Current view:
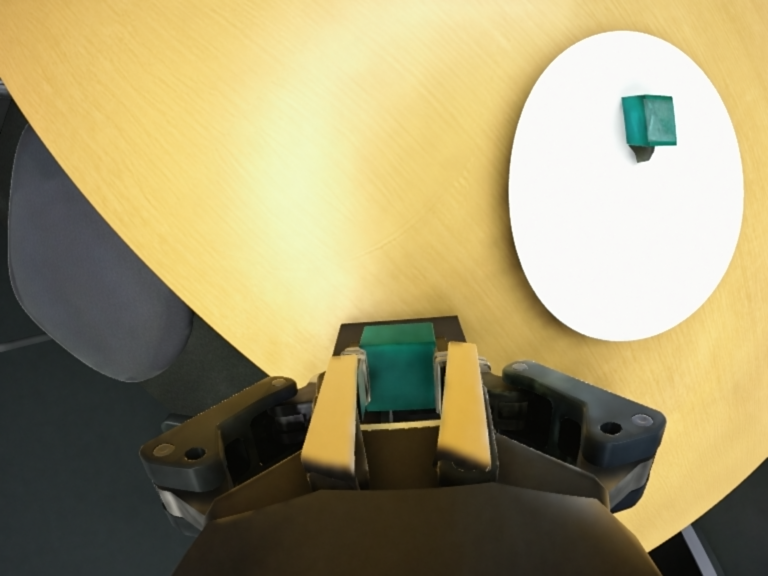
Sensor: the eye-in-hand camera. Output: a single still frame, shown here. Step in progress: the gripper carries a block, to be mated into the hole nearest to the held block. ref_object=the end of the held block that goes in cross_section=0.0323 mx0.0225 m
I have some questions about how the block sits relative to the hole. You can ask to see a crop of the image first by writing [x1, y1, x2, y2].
[320, 280, 530, 490]
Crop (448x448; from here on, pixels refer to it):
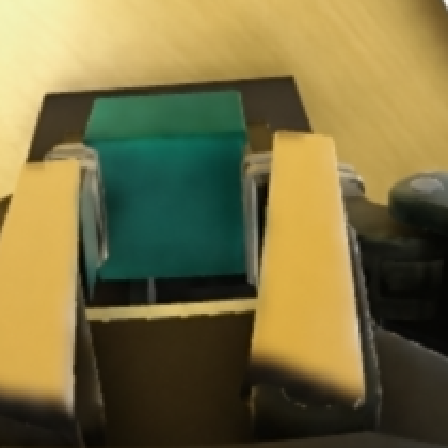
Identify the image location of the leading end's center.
[175, 250]
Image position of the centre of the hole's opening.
[221, 263]
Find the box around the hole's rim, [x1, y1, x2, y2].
[148, 226, 300, 303]
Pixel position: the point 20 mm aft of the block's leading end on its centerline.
[169, 172]
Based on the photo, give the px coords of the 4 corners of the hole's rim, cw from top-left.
[149, 236], [286, 226], [300, 291], [148, 303]
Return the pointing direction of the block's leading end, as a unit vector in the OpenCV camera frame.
[0.09, 0.96, 0.27]
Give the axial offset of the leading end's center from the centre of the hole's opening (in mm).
3.9
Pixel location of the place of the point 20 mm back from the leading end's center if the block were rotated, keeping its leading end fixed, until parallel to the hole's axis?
[169, 178]
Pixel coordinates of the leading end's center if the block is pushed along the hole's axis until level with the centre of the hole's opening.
[176, 263]
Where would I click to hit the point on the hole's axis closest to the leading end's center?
[220, 250]
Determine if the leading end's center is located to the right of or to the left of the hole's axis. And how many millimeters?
10.2 mm left
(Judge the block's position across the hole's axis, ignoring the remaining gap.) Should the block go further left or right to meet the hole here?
right
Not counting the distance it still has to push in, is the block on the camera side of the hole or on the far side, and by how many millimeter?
On the far side, 1.2 mm.
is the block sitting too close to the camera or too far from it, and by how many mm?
too far from the camera, 1.2 mm
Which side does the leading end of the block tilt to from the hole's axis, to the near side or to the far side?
Near side
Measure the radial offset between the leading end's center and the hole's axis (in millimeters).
10.3
